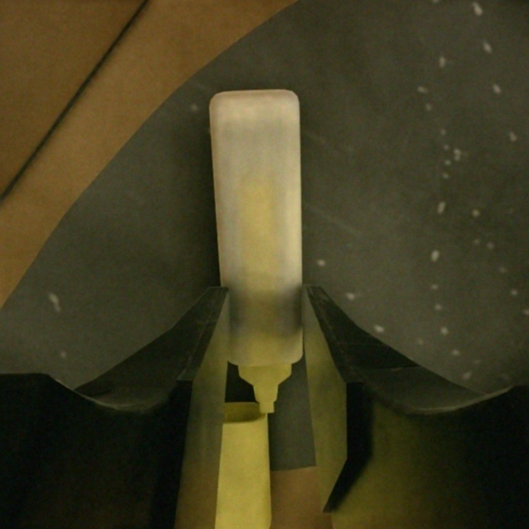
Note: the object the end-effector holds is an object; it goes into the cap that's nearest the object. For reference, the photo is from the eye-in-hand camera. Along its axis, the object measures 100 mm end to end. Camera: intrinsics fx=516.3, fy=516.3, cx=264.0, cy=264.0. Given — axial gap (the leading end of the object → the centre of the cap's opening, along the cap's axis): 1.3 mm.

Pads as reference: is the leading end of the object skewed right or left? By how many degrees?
Right, 1°
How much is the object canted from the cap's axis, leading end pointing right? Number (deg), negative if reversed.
0
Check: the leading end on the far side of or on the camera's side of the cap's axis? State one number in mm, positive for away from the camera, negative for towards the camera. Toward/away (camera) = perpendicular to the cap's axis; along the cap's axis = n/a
-3.7
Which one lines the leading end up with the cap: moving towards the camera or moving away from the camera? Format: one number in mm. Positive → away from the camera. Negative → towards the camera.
3.7
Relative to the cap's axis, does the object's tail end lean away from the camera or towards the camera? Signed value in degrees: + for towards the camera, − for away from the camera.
13
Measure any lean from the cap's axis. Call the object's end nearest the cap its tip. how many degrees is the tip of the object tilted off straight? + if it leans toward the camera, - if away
-13°
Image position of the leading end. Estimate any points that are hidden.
(266, 411)
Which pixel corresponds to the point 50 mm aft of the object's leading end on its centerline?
(261, 272)
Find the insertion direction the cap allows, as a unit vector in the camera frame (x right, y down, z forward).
[0.05, 0.98, 0.18]
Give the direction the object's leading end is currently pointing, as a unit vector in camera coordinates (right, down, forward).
[0.03, 0.92, 0.39]
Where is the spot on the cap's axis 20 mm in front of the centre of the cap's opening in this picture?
(228, 355)
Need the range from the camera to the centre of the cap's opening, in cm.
18.0 cm
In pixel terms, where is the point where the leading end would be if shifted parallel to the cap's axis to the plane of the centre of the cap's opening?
(266, 415)
